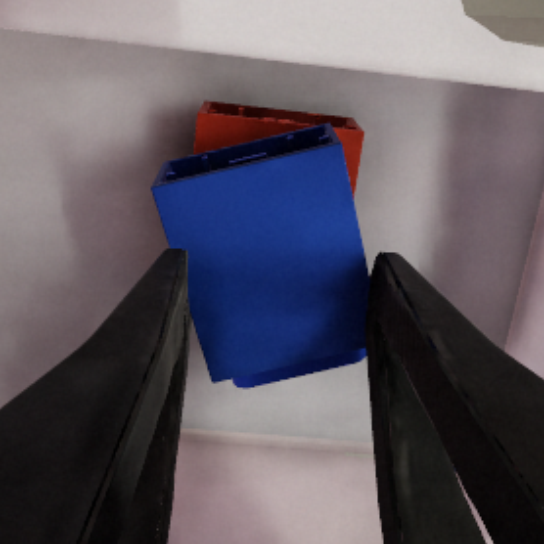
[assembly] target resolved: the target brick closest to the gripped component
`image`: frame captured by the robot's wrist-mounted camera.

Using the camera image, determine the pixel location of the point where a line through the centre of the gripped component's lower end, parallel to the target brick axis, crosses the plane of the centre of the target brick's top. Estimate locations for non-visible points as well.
(270, 232)

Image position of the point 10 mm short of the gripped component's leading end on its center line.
(272, 256)

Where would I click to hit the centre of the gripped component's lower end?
(270, 235)

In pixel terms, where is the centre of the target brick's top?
(270, 218)

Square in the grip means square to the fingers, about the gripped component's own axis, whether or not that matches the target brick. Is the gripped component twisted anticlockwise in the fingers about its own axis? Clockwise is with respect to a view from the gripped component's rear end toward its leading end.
Yes

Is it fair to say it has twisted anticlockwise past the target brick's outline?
Yes

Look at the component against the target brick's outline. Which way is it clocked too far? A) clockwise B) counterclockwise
B

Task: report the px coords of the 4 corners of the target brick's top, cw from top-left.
(196, 110), (366, 131), (336, 315), (179, 300)

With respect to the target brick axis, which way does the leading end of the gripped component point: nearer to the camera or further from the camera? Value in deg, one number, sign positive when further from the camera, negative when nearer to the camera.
-2

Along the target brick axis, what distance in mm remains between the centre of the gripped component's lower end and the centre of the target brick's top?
2 mm

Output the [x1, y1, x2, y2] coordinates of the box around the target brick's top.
[179, 110, 366, 315]

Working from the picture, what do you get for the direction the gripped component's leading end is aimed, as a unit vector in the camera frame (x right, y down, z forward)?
[-0.06, -0.30, 0.95]

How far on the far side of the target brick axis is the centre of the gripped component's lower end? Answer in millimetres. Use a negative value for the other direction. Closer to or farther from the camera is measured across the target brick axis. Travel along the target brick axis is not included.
+3

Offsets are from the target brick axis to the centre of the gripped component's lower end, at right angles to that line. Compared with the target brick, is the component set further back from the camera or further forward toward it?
Further back
